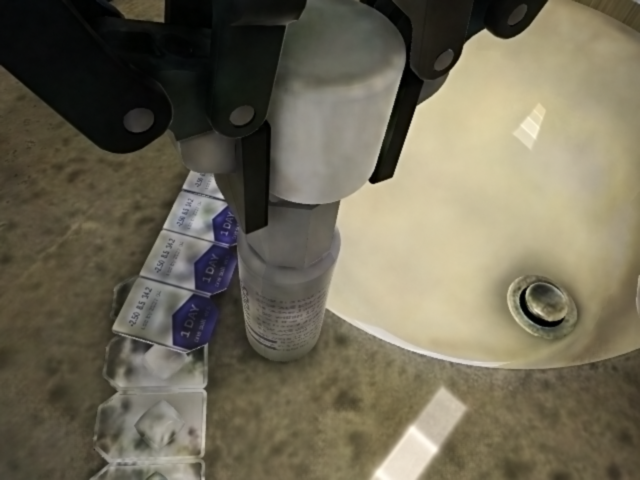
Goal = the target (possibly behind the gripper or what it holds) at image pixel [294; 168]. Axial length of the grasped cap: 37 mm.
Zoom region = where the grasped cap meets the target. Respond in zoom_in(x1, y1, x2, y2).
zoom_in(140, 0, 430, 290)
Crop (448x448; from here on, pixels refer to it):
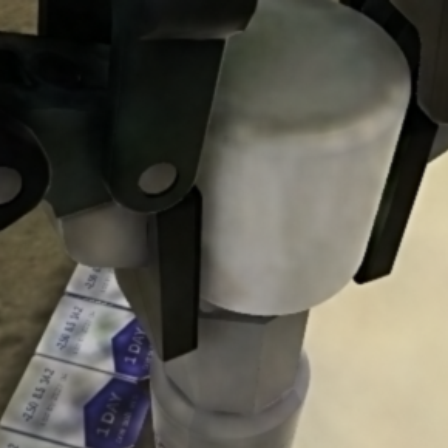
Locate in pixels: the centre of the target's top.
(238, 260)
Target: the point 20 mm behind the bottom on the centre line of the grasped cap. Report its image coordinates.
(273, 153)
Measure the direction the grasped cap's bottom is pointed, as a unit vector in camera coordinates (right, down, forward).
[-0.09, 0.52, 0.85]
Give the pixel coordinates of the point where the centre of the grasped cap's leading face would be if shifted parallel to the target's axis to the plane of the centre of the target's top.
(260, 269)
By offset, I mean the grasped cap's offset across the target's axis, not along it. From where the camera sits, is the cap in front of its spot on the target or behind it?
in front
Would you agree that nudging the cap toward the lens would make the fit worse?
Yes
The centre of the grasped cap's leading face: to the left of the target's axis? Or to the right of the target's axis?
Right
